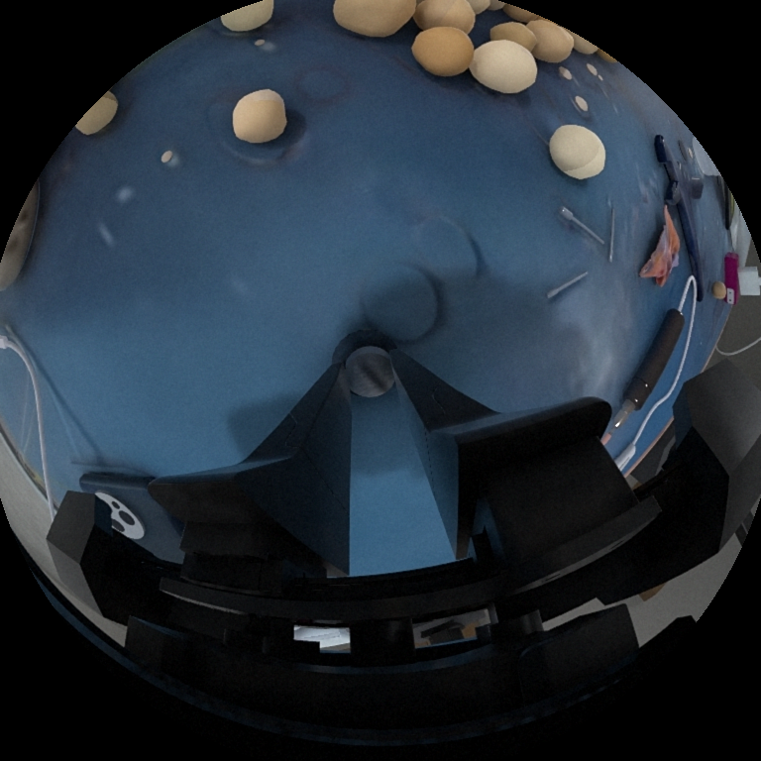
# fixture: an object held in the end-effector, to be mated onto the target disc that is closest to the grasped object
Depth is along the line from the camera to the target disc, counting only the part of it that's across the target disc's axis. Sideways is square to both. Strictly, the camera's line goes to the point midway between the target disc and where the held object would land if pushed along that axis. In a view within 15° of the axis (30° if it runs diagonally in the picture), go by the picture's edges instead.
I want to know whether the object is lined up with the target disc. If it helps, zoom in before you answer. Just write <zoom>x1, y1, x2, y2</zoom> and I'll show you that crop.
<zoom>270, 280, 420, 430</zoom>
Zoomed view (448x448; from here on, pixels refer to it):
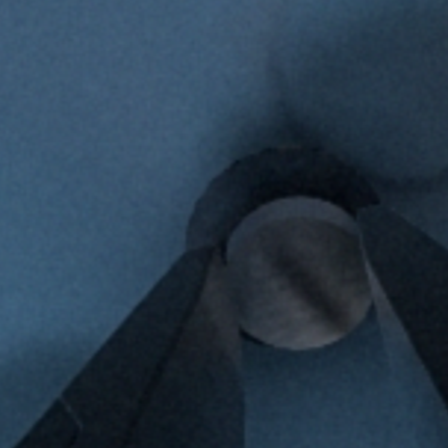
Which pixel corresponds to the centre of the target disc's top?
(289, 251)
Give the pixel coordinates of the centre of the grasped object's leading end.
(298, 264)
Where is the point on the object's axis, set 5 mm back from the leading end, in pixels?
(299, 282)
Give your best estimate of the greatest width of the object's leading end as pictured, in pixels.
146 px
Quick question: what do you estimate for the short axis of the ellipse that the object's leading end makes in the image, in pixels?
128 px
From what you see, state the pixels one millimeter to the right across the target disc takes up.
7.0
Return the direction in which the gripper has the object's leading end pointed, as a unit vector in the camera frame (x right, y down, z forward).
[-0.06, -0.52, 0.85]
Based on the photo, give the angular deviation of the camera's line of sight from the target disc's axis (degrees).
20°
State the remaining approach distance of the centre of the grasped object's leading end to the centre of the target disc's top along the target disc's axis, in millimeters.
5.7 mm
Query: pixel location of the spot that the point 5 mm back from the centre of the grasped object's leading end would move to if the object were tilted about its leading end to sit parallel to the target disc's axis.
(304, 276)
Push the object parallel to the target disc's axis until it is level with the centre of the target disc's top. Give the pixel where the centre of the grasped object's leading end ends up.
(292, 250)
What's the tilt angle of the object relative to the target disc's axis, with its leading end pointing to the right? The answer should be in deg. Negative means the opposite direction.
11
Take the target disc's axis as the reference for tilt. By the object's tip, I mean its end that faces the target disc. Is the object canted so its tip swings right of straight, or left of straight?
Right
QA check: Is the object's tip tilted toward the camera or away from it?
The tip is tilted 6° toward the camera.
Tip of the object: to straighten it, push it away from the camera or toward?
Away
